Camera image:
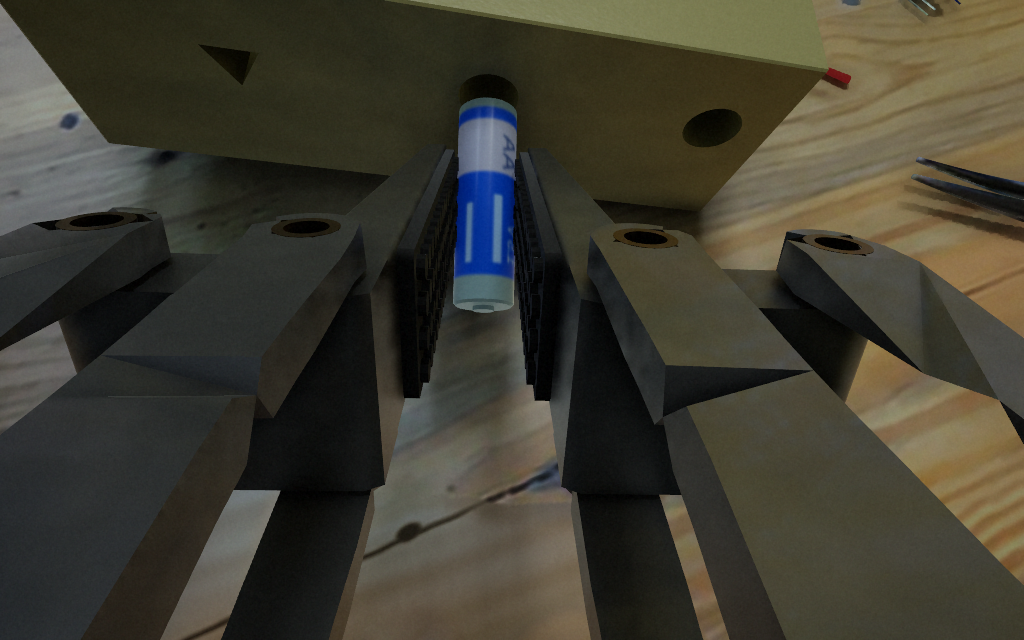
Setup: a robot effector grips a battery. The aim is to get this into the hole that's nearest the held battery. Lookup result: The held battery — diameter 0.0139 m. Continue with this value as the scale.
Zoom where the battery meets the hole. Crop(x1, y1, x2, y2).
crop(370, 20, 650, 300)
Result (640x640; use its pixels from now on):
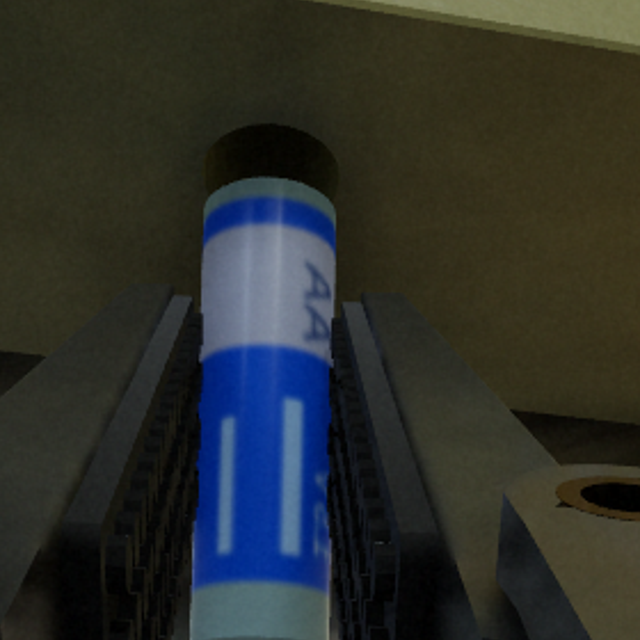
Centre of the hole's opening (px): [271, 177]
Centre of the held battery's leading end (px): [270, 209]
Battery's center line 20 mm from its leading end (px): [265, 389]
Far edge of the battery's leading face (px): [268, 242]
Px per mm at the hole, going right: 9.4
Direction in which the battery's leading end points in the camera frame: [0.02, -0.99, 0.15]
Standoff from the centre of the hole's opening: 4 mm
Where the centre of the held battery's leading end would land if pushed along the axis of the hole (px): [271, 179]

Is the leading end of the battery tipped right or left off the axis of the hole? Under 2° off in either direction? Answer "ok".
ok

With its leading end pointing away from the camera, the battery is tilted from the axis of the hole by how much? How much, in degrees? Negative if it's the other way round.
-12

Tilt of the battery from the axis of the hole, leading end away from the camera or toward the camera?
Toward

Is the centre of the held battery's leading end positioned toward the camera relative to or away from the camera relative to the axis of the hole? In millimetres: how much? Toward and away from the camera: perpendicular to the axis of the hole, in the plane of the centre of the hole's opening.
0 mm
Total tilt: 13°
